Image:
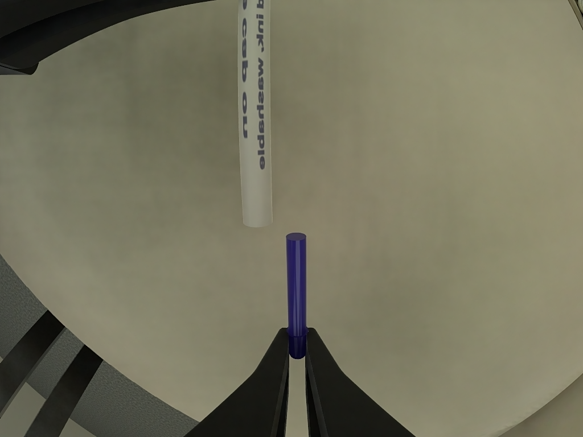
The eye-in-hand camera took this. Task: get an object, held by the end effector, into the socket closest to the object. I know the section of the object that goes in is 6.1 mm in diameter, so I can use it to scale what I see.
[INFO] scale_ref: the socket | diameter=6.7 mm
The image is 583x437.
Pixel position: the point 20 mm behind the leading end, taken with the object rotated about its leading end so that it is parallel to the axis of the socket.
(295, 292)

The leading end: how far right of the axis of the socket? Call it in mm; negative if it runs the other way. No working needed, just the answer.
11

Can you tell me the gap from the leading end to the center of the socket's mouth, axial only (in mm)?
6

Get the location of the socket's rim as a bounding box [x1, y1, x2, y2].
[245, 217, 270, 226]

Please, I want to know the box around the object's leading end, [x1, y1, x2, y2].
[285, 232, 306, 240]

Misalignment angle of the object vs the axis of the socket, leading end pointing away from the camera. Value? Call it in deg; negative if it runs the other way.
1

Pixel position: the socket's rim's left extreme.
(245, 222)

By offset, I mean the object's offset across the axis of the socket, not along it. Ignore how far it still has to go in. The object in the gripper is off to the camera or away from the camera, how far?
Away from the camera, 2 mm.

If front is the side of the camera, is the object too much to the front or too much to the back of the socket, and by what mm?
Too much to the back, 2 mm.

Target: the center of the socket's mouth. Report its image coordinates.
(258, 221)

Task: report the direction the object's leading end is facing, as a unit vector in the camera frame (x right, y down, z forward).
[-0.02, -0.94, -0.34]

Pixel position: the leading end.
(296, 236)

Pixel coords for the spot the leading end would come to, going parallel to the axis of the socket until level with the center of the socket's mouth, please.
(296, 218)

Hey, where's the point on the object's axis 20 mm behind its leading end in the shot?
(296, 292)
